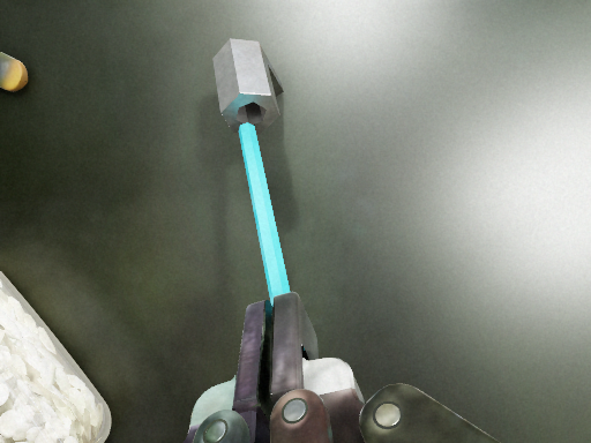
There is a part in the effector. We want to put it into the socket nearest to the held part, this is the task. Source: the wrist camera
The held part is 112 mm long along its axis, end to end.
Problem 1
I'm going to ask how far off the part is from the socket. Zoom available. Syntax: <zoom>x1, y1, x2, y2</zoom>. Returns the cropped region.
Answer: <zoom>180, 80, 300, 200</zoom>
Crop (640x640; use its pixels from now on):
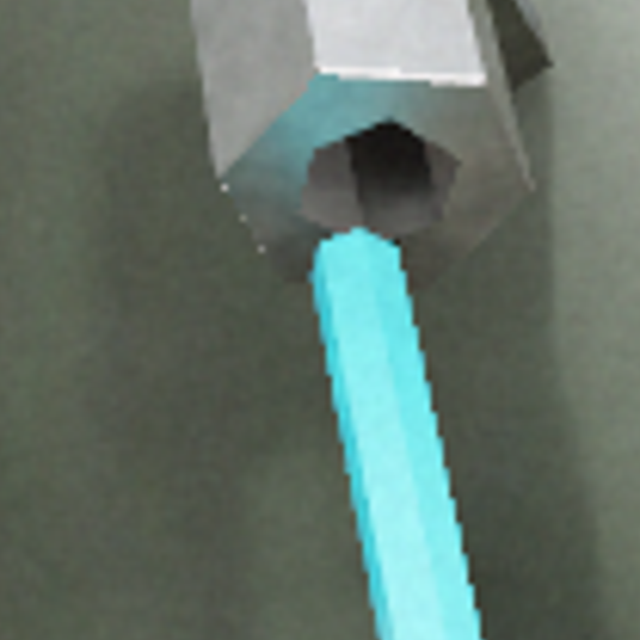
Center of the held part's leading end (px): [354, 262]
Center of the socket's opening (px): [378, 186]
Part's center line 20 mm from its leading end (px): [388, 452]
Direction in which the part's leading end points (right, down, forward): [-0.19, -0.83, 0.53]
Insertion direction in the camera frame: [-0.19, -0.83, 0.52]
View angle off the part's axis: 45°
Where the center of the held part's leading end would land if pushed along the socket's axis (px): [349, 232]

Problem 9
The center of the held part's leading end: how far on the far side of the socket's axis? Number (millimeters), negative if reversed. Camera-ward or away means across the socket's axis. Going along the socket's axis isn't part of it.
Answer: 4

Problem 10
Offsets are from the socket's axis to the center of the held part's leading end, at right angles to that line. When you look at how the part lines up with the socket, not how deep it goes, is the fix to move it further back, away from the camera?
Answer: No

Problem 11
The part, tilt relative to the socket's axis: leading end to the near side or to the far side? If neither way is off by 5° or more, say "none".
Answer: none

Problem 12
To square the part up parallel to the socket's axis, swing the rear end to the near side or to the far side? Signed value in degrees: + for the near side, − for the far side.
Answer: -1

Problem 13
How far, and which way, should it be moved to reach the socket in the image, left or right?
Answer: 3 mm right

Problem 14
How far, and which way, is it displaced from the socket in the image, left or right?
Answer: 3 mm left
